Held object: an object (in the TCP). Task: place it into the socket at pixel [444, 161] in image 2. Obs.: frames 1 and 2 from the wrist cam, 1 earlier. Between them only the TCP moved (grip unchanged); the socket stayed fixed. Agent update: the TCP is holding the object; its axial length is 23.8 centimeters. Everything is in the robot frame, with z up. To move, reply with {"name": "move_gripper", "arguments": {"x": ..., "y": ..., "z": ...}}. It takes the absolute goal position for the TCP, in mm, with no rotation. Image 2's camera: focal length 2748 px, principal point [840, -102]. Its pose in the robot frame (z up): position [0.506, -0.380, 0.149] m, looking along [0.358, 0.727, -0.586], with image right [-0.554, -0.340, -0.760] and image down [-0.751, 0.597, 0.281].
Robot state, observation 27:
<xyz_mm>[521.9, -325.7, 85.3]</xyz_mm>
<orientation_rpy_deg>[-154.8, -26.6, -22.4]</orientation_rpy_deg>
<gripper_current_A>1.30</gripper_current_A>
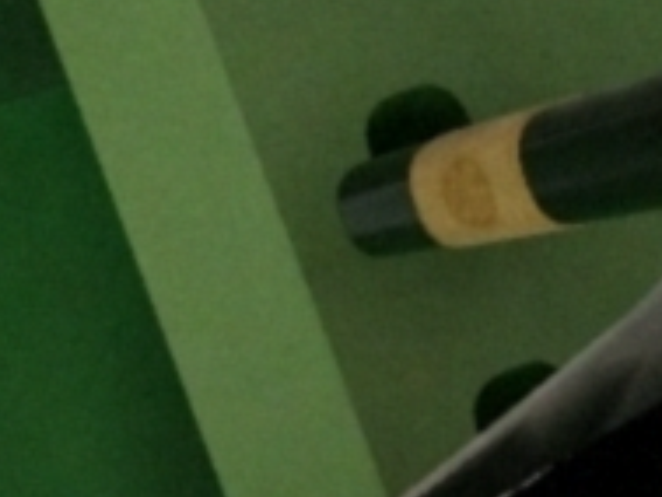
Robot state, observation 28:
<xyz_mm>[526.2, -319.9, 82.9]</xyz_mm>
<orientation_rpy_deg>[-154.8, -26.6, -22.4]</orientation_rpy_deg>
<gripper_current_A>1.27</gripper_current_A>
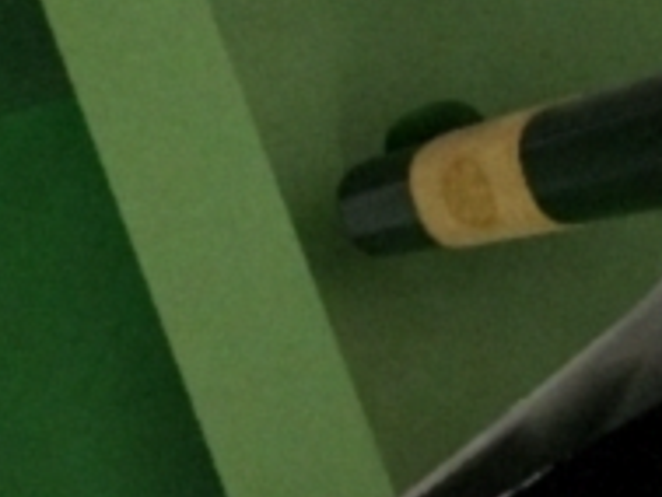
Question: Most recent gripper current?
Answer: 1.27 A
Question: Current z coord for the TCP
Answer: 82.9
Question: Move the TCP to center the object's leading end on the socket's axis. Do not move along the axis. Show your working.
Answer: Now at [526.2, -319.9, 82.9]
Move by [1.3, -0.5, -6.3]
x: 526.2 + 1.3 = 527.5
y: -319.9 - 0.5 = -320.4
z: 82.9 - 6.3 = 76.6
=> {"name": "move_gripper", "arguments": {"x": 527.5, "y": -320.4, "z": 76.6}}
